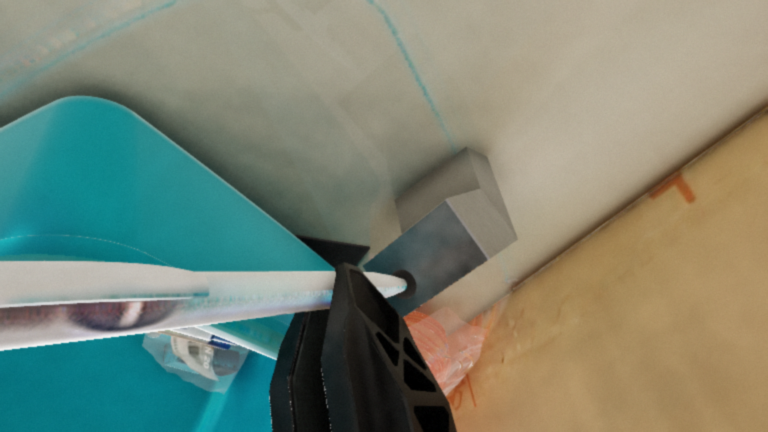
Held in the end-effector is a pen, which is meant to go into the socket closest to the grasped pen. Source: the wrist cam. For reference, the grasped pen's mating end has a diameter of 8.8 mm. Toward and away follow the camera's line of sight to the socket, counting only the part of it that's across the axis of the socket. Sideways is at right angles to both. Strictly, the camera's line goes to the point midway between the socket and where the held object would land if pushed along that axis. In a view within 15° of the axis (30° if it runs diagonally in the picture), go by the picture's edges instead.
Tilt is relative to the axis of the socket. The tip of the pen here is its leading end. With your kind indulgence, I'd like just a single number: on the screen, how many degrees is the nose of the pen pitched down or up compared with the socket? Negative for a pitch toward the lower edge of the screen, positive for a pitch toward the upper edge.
-13°
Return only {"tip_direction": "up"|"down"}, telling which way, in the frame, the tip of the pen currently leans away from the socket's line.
{"tip_direction": "down"}
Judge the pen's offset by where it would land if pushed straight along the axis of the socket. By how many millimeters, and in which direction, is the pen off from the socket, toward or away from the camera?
2.3 mm toward the camera
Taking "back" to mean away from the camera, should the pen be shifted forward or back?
back
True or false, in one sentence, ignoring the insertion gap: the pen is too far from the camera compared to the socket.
False, it is not too far from the camera.
